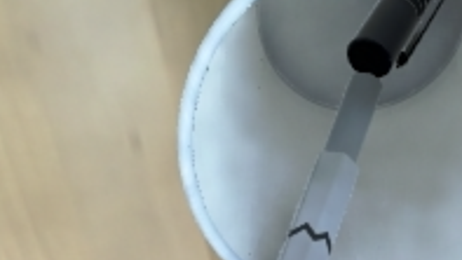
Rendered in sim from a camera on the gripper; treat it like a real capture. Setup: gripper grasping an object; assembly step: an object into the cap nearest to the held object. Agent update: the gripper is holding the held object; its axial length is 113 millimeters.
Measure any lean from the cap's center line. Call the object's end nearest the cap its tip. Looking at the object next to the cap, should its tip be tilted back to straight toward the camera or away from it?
Its tip should be tilted back away from the camera.
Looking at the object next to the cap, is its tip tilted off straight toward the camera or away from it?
Its tip is tilted off toward the camera.
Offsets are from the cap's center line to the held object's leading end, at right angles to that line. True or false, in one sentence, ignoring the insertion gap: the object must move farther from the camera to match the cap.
False, it must not move farther from the camera.
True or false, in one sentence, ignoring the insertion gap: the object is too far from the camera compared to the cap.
True, it is too far from the camera.
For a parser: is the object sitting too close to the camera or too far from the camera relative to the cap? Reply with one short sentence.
It is too far from the camera.
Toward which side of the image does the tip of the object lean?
Left
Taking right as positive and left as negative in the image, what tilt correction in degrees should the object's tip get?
9°
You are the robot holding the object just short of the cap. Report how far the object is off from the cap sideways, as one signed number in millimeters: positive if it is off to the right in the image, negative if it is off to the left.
+2.9 mm
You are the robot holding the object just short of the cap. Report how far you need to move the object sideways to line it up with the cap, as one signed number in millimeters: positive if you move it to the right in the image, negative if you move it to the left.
-2.9 mm
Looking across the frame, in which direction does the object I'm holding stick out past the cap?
To the right.
